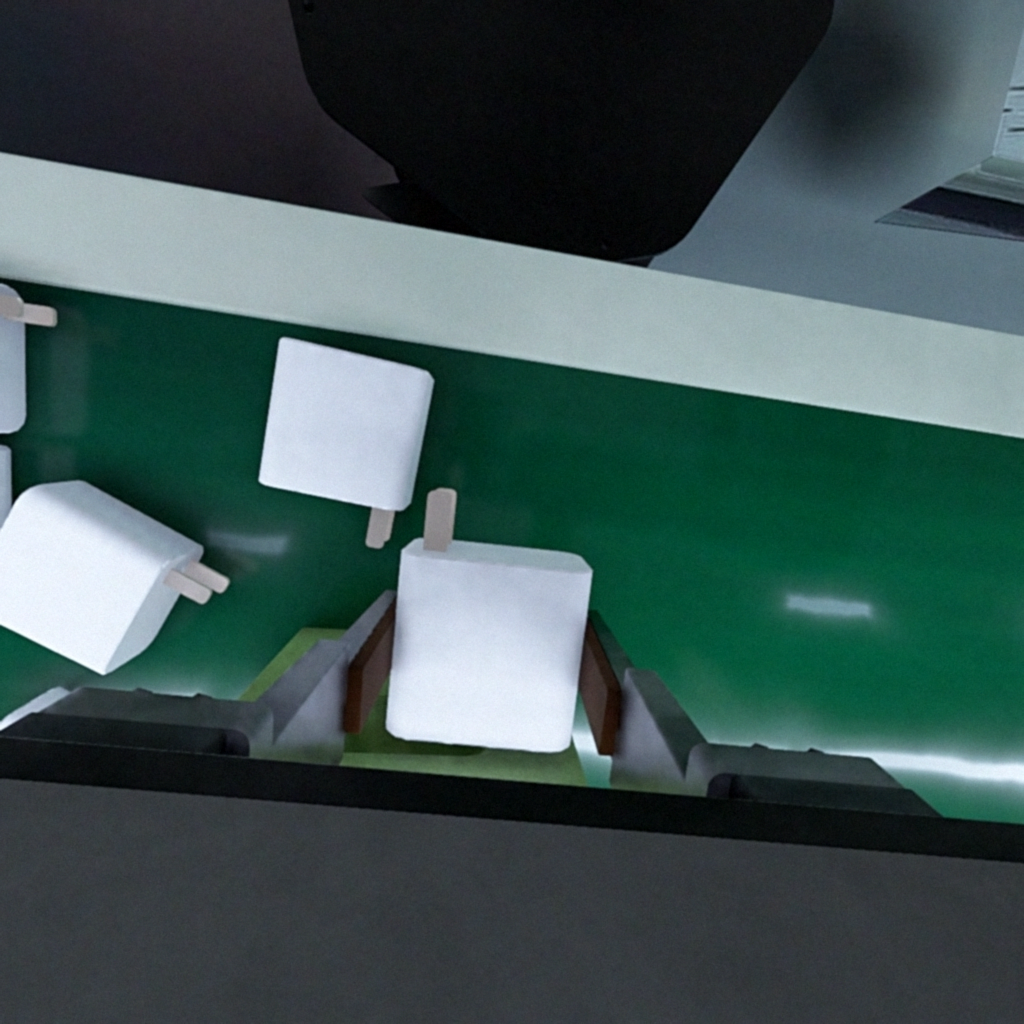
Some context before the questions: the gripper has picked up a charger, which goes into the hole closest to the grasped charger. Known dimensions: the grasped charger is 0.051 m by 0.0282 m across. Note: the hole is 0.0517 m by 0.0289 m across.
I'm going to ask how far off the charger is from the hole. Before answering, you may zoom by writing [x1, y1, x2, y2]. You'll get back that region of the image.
[300, 350, 850, 900]
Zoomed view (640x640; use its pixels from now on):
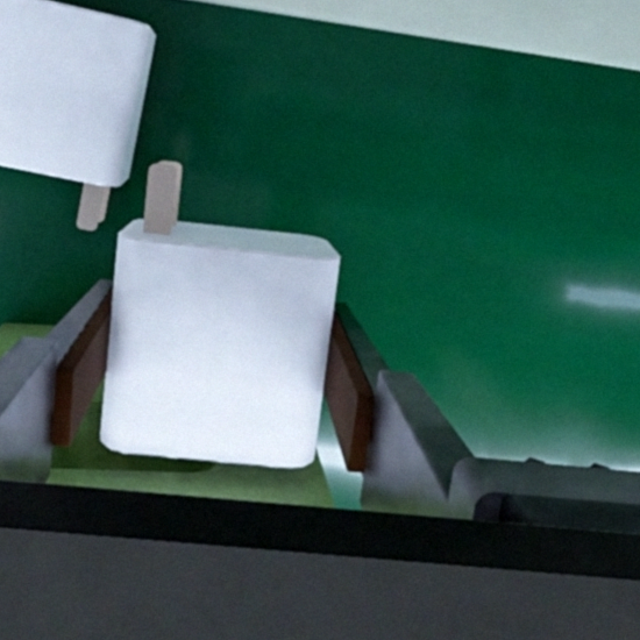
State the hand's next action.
Tilt the charger's rear end 3° nearer to the camera, pivoting on its leading end. Twist it 3° anticlockwise, as seen from its rear end. Shift the charger 2.27 cm to the left and 0.31 cm further from the camera. Then slide it straight in.
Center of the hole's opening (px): [118, 433]
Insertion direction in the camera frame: [-0.08, 0.99, 0.15]
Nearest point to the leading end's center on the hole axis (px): [118, 422]
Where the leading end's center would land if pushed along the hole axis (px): [208, 441]
